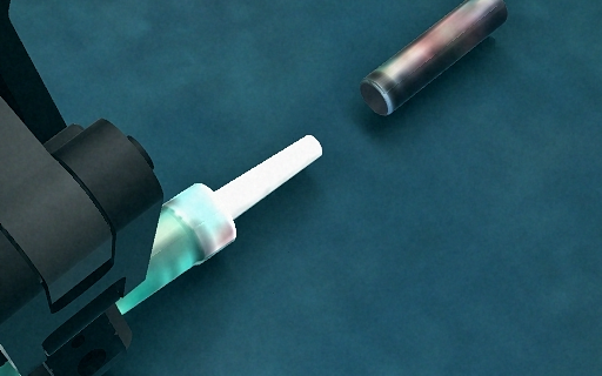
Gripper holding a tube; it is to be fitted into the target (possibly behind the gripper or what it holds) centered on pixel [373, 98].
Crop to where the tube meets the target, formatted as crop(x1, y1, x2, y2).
crop(200, 60, 410, 270)
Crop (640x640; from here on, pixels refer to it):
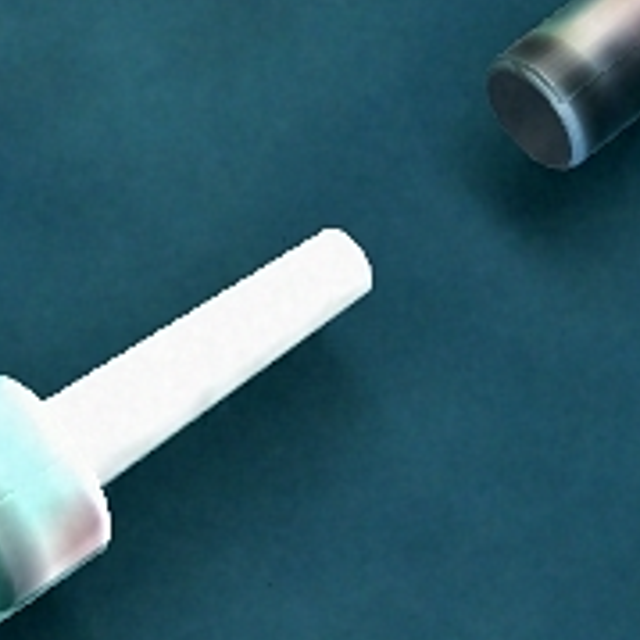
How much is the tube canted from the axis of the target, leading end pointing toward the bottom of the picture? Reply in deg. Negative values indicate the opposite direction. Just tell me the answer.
3.7
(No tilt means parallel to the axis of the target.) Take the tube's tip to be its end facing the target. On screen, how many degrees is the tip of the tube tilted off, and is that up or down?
3.7°, down
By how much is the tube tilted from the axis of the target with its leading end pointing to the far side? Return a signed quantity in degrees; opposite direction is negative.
5.6
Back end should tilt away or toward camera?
away
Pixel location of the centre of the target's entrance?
(527, 118)
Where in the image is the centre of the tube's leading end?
(347, 260)
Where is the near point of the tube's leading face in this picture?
(361, 249)
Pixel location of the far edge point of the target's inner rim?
(508, 133)
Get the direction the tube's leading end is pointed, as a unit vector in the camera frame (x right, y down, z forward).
[0.74, -0.51, 0.43]
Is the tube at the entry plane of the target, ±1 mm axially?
no
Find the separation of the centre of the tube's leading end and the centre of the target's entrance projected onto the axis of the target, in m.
0.0204 m
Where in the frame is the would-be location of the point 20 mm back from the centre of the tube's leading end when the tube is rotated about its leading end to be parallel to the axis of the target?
(158, 408)
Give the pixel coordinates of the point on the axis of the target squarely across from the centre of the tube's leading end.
(345, 260)
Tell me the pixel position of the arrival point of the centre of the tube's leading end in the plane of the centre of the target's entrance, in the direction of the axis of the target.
(529, 118)
